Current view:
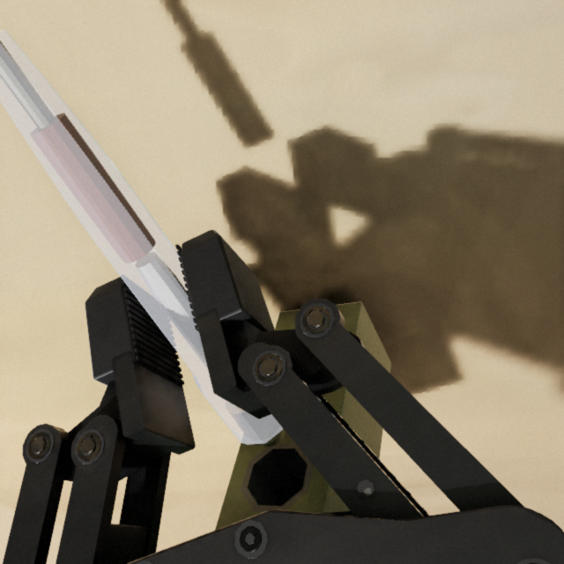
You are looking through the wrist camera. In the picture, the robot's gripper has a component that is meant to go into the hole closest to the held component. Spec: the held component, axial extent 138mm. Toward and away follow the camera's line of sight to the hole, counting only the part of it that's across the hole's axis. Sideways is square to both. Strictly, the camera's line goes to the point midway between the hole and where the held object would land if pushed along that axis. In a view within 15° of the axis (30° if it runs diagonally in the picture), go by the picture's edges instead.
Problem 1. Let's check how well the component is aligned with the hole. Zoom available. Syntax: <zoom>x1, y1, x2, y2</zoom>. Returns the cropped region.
<zoom>100, 290, 370, 560</zoom>
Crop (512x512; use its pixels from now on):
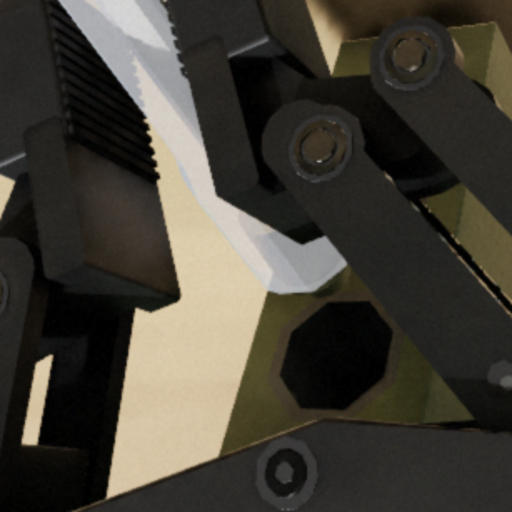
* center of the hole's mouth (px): (335, 353)
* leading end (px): (329, 279)
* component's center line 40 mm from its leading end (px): (152, 33)
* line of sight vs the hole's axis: 39 degrees
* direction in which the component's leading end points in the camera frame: [0.44, 0.74, 0.51]
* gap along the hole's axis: 7.6 mm
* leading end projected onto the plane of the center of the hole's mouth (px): (355, 312)
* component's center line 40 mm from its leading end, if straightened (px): (161, 56)

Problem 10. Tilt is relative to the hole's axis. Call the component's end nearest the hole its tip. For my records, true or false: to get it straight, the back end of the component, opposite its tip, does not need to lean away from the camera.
True

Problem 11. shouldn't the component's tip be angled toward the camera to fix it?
no

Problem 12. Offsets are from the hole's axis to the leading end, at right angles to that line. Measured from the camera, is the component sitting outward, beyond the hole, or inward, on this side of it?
Outward

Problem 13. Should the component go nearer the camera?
Yes
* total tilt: 6 degrees
